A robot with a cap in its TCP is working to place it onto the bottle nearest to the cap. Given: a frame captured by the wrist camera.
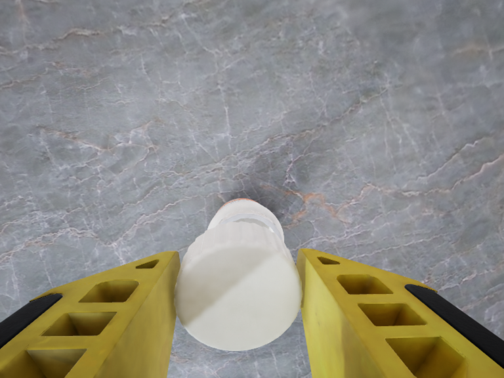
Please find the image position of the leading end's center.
(238, 273)

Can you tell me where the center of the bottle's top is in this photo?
(247, 251)

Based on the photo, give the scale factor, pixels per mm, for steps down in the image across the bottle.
2.1

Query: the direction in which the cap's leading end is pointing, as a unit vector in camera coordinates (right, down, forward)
[-0.08, -0.26, 0.96]

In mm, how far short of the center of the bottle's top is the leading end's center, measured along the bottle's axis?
Can't tell exactly when looking along the axis: roughly 20 to 34 mm. A look from the side would help.

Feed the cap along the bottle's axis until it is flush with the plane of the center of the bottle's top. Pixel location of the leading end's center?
(237, 255)

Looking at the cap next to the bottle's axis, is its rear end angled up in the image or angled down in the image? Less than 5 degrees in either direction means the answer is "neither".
down

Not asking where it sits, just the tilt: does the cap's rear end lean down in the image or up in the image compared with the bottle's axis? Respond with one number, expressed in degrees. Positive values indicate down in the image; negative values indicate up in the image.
15

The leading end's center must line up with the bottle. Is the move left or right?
right

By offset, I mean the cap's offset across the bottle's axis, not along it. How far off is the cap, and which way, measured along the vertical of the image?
2.2 mm toward the bottom

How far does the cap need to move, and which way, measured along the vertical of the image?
2.2 mm toward the top

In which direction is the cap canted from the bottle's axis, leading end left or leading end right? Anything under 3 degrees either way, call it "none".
none
